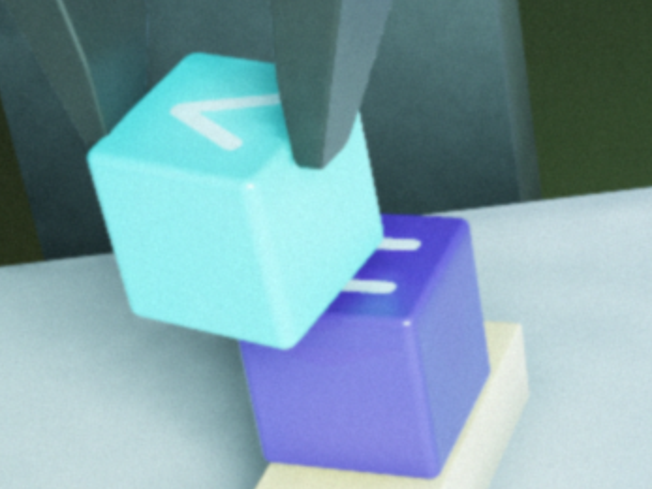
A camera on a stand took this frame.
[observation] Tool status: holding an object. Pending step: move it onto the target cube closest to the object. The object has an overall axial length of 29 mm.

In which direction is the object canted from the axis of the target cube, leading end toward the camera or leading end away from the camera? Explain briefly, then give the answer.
If it were straight, the object would be seen about 59° from end-on
It's seen about 55° from end-on
Its upper end leans 59 - 55 = 4° toward the camera, so its leading end points away from the camera
Final answer: Away
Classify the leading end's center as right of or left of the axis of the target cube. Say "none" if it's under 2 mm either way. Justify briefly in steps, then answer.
Leading end at (259,277), target cube at (350,260)
Gap along the axis ≈ 1.9 mm
Pushed straight on, it lands at (261,288)
Its miss has a component of 93.1 px left
Scale that way ≈ 6.67 px/mm
Offset = 93.1 / 6.67 = 14.0 mm
Final answer: Left
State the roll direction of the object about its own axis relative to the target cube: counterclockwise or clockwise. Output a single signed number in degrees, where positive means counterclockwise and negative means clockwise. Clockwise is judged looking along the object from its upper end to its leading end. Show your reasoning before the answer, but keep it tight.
Across its leading end, its midline runs from (179,260) to (342,295)
Matched to the target cube, that would run from (171,271) to (350,284)
So it's rolled about 11° clockwise
Final answer: -11
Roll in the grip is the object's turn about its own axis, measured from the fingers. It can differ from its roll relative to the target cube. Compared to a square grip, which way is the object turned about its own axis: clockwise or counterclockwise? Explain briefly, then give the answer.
Across its leading end, its midline runs from (179,260) to (342,295)
Square in the fingers, that would run from (173,268) to (348,287)
So it's rolled about 8° clockwise
Final answer: Clockwise
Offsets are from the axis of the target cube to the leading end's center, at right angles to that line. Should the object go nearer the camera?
No
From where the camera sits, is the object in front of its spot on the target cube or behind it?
in front
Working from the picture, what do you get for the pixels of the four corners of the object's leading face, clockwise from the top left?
(229,207), (390,238), (292,356), (126,317)
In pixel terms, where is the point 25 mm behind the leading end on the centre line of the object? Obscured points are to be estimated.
(224,138)
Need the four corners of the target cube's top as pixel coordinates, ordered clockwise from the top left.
(295,205), (472,214), (412,321), (225,308)
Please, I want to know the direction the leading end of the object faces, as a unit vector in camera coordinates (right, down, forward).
[0.21, 0.79, 0.58]
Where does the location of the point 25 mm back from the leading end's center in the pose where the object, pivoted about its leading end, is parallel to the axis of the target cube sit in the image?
(228,131)
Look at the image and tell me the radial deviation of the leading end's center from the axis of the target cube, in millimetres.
14.2 mm
